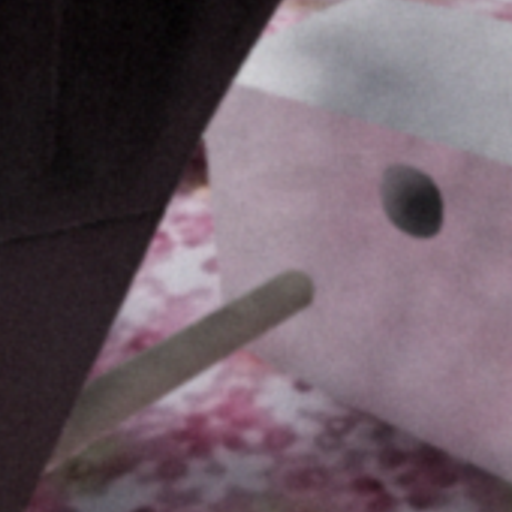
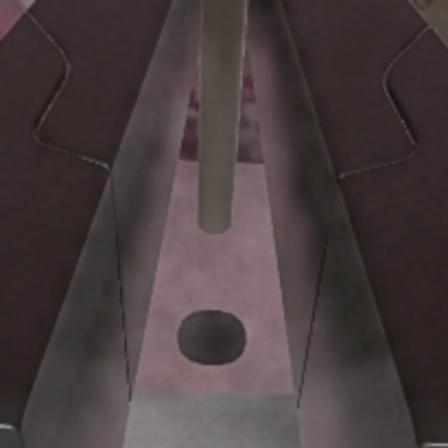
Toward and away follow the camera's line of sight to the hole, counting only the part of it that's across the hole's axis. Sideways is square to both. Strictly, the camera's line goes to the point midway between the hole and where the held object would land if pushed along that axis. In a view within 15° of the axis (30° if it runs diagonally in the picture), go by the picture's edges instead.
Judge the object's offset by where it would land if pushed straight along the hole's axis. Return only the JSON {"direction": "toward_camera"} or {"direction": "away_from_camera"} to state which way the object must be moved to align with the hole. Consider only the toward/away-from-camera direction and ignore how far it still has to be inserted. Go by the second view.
{"direction": "toward_camera"}

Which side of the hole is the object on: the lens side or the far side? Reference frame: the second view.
the far side
